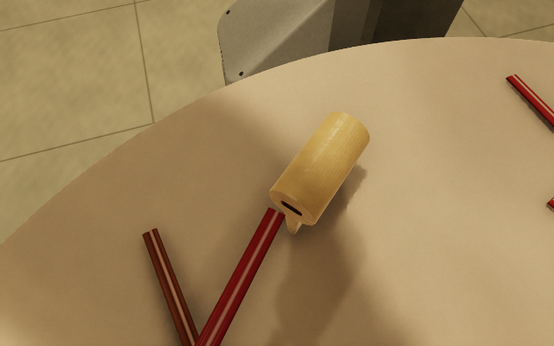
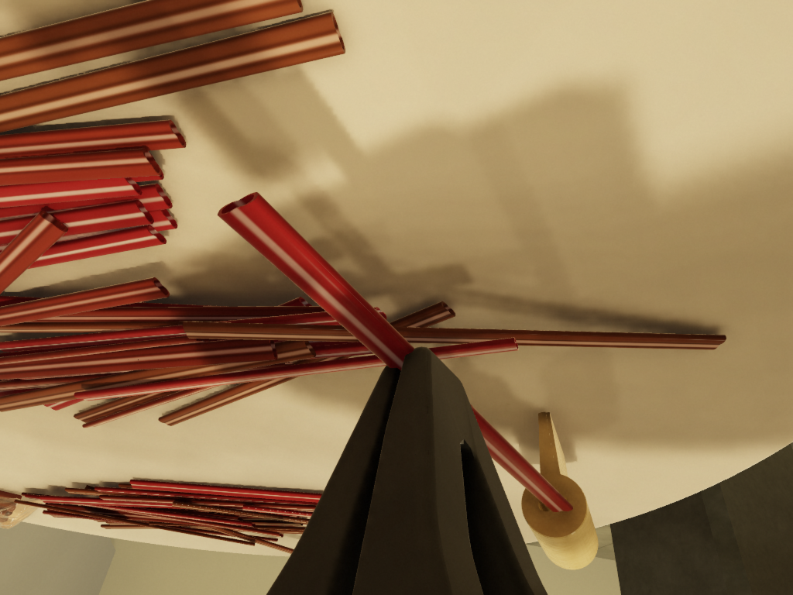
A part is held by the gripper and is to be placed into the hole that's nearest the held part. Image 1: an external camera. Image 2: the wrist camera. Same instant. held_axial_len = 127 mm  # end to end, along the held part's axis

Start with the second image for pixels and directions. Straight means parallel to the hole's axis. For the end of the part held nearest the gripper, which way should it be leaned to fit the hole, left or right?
right
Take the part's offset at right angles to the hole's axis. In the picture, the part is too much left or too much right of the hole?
Too much right
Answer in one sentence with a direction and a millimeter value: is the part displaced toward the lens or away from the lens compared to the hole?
It is displaced 3.3 mm toward the lens.
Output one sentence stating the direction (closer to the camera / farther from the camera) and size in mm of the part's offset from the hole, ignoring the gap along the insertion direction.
The part is 3.3 mm closer to the camera.
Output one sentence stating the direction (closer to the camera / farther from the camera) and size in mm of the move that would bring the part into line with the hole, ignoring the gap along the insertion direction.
Move it 3.3 mm farther from the camera.
